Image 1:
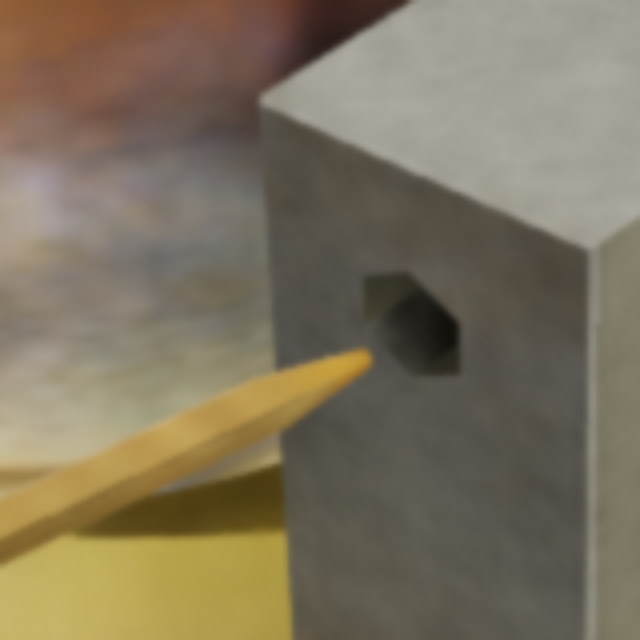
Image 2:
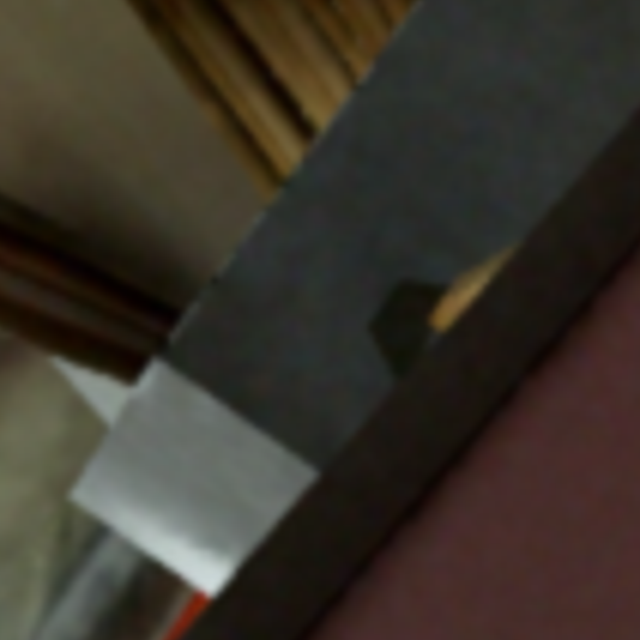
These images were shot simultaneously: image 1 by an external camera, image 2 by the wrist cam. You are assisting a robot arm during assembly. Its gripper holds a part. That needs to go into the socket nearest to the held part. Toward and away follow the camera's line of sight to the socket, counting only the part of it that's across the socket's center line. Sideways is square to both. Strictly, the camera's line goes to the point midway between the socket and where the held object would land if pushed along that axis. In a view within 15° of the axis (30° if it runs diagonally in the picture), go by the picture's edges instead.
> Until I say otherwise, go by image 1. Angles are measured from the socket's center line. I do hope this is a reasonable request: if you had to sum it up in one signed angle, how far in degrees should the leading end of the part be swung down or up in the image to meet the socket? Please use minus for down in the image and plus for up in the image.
+7°

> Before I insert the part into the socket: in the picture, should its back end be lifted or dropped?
Dropped

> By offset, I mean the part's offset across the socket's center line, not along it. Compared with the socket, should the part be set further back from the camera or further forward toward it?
Further back
